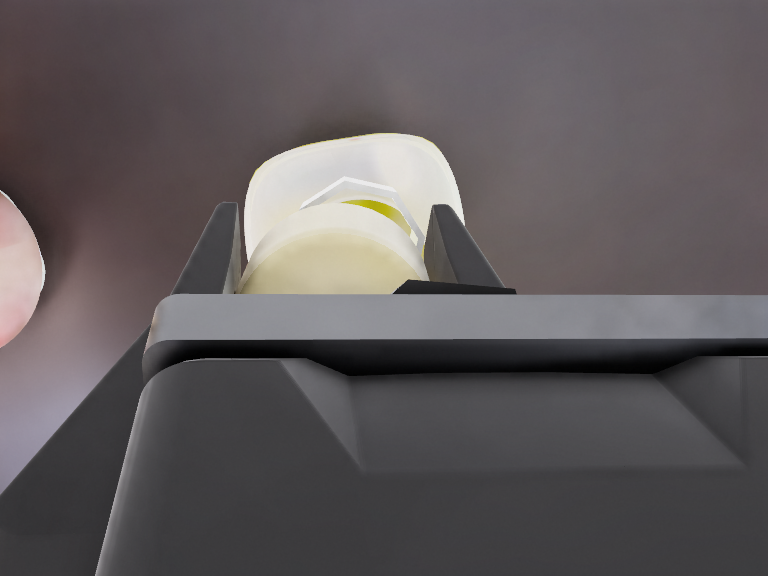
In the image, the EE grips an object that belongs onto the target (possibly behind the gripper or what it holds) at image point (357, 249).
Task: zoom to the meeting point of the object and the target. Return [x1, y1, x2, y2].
[140, 110, 480, 450]
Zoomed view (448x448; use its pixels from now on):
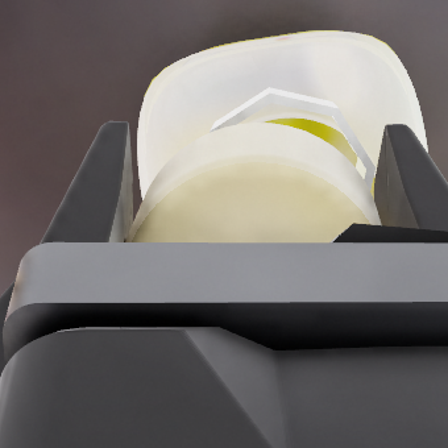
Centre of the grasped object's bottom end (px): [258, 244]
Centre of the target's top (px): [286, 183]
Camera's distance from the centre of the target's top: 18.9 cm
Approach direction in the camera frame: [-0.05, -0.17, 0.98]
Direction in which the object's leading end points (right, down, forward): [-0.04, -0.28, 0.96]
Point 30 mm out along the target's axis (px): [291, 213]

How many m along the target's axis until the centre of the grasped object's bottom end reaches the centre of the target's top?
Unclear from nearly end-on: about 0.0220 to 0.0420 m. A side view would help.
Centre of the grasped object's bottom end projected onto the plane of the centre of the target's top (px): [258, 216]

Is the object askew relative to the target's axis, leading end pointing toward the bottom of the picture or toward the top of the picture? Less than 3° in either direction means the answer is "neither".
Up

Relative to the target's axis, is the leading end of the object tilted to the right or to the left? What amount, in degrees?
1° right

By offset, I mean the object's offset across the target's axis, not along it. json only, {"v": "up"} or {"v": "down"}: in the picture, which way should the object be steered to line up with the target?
{"v": "up"}

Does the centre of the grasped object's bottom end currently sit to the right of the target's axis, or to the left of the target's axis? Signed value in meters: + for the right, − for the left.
-0.0044
